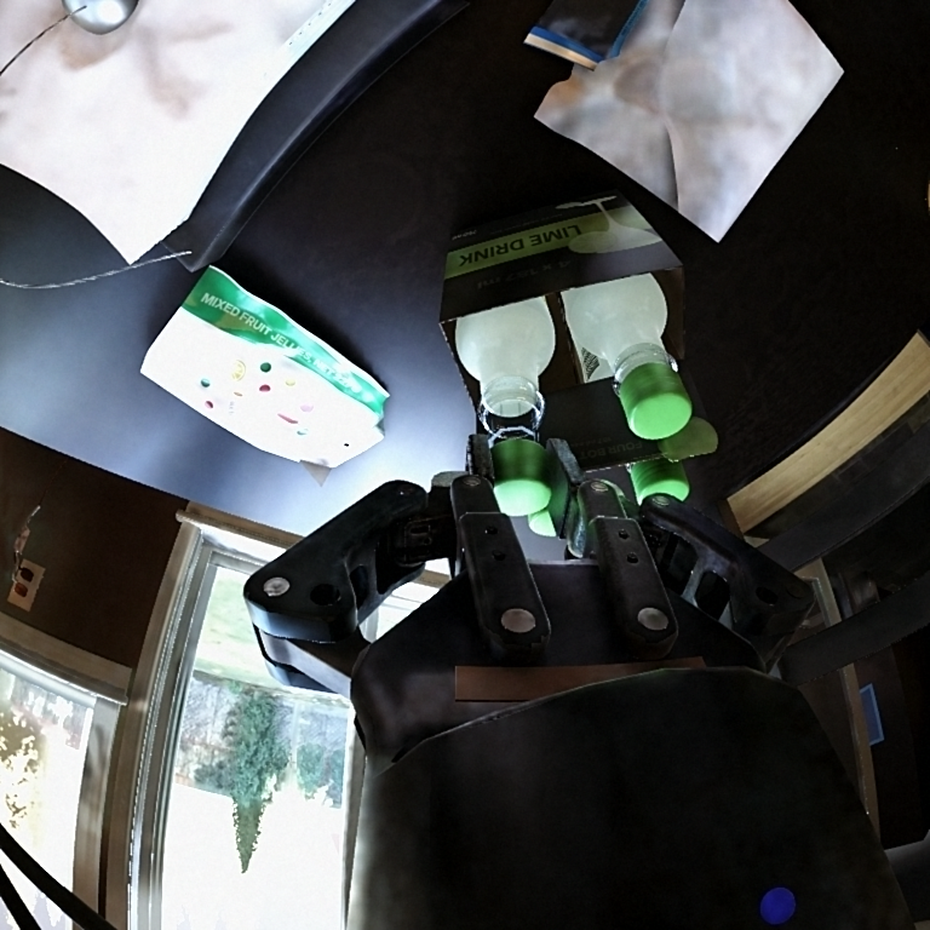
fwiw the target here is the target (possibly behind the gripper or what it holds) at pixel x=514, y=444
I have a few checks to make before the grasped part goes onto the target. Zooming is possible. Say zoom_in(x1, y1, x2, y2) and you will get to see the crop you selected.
zoom_in(440, 400, 570, 530)
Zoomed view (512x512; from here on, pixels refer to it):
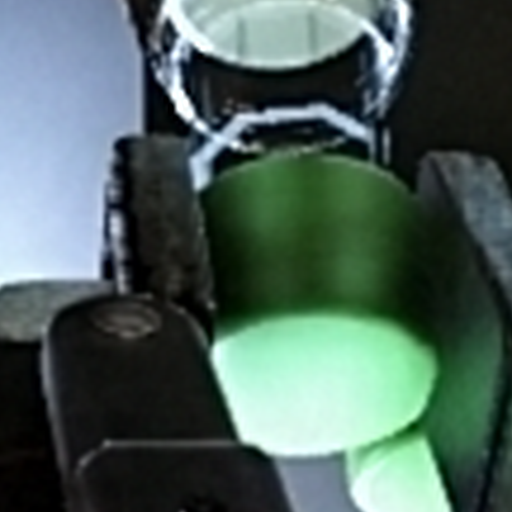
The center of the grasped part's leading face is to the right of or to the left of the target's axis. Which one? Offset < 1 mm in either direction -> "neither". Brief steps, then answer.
Leading end at (298, 235), target at (292, 177)
Gap along the axis ≈ 5.4 mm
Pushed straight on, it lands at (295, 193)
Its miss has a component of 1.2 px to the right
Scale that way ≈ 10.18 px/mm
Offset = 1.2 / 10.18 = 0.1 mm
Final answer: neither
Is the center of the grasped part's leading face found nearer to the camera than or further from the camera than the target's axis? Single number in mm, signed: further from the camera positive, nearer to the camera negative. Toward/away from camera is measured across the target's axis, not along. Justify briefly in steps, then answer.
Leading end at (298, 235), target at (292, 177)
Gap along the axis ≈ 5.4 mm
Pushed straight on, it lands at (295, 193)
Its miss has a component of 16.9 px further from the camera
Scale that way ≈ 6.77 px/mm
Offset = 16.9 / 6.77 = 2.5 mm
Final answer: +2.5
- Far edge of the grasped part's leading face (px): (304, 312)
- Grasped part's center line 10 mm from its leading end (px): (304, 319)
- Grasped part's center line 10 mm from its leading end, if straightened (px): (305, 317)
